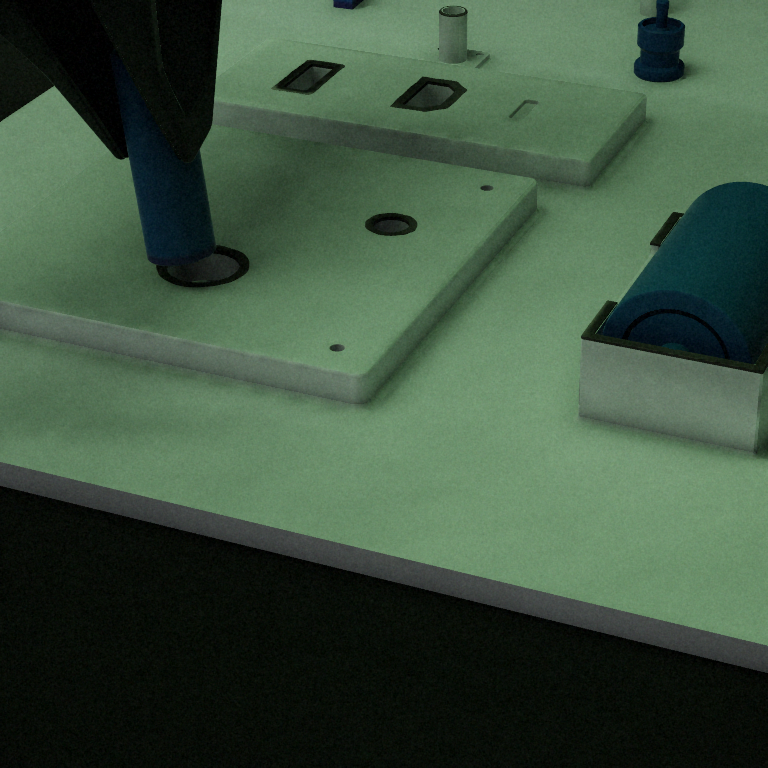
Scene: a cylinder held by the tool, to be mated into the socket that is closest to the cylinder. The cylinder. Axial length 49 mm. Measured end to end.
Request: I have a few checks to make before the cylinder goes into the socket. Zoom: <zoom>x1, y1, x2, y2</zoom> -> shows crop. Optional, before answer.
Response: <zoom>0, 50, 280, 330</zoom>
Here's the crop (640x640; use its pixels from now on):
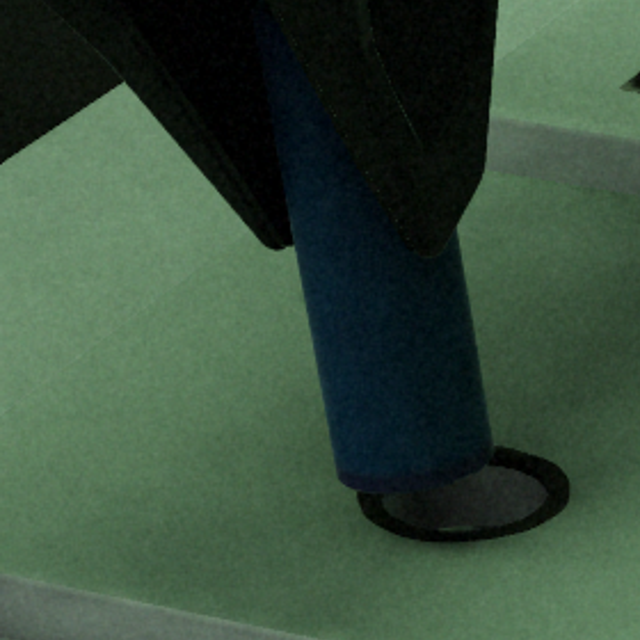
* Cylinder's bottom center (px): [416, 466]
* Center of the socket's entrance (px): [464, 493]
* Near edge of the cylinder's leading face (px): [416, 494]
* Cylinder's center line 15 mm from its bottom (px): [391, 326]
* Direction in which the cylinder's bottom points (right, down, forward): [0.13, 0.91, 0.40]
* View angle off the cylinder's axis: 71 degrees
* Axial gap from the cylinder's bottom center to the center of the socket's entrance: 6.4 mm
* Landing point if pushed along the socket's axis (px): [420, 523]
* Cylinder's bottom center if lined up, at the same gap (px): [461, 437]
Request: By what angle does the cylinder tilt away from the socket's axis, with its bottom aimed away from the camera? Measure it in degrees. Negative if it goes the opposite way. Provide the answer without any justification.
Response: -7
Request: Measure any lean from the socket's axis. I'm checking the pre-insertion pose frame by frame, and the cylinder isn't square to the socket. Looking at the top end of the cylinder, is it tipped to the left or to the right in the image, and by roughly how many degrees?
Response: To the left, about 6°
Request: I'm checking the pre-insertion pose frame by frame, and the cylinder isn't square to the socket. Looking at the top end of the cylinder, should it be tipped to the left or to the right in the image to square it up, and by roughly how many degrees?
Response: To the right, about 6°
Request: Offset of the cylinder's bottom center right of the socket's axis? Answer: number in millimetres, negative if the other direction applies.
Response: -4.7
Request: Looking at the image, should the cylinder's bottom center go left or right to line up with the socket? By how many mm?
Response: 4.7 mm right
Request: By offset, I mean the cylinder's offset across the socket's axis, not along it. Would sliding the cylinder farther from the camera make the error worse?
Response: No
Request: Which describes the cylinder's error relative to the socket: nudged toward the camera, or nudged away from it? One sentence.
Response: It's nudged toward the camera.
